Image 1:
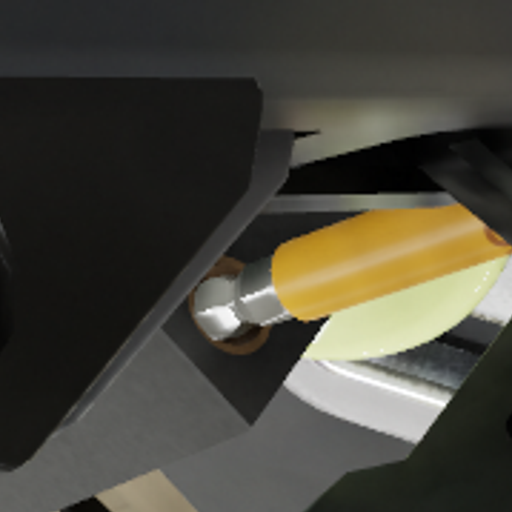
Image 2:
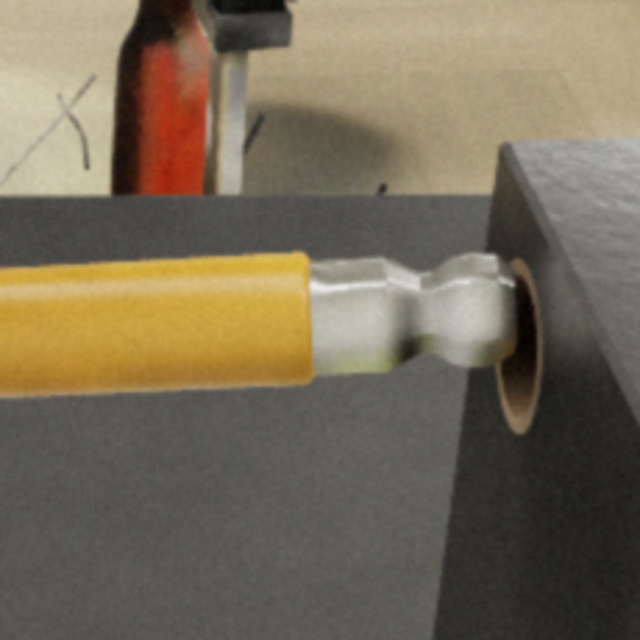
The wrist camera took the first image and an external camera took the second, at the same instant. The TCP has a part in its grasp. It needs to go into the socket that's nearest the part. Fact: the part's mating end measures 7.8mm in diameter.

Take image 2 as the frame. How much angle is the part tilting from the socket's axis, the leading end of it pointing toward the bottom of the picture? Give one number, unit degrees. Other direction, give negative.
-1

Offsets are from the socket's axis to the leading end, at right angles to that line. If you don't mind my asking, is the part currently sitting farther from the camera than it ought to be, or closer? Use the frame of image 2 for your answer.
closer

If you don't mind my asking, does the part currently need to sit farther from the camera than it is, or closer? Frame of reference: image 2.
farther

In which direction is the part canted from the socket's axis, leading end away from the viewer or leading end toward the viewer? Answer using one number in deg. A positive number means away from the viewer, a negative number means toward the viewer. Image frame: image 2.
-11

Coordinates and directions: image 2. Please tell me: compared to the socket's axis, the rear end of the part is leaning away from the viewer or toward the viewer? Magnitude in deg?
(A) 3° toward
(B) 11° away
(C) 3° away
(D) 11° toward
B

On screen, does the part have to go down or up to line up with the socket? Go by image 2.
Down

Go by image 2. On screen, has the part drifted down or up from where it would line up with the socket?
Up

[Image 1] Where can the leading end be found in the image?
(208, 312)

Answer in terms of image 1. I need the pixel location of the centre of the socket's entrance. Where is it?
(230, 304)

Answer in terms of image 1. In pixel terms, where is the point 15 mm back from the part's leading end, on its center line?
(324, 271)

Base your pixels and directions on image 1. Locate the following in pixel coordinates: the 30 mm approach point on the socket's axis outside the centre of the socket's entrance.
(431, 200)

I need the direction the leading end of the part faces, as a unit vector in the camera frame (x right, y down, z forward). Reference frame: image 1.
[-0.74, 0.28, 0.61]

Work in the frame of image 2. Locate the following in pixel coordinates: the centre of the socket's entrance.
(517, 346)

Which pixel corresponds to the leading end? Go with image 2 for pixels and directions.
(515, 308)

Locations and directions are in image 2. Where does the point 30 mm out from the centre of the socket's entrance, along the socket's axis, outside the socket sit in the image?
(6, 361)

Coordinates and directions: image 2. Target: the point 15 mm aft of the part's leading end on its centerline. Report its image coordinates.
(250, 321)

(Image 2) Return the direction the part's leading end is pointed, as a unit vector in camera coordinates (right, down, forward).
[0.98, -0.04, -0.22]

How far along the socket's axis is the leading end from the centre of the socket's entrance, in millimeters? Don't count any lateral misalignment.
0.9 mm

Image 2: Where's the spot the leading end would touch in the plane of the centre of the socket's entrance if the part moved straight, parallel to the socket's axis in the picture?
(531, 307)

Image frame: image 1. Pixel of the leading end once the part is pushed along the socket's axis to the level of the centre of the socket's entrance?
(203, 315)
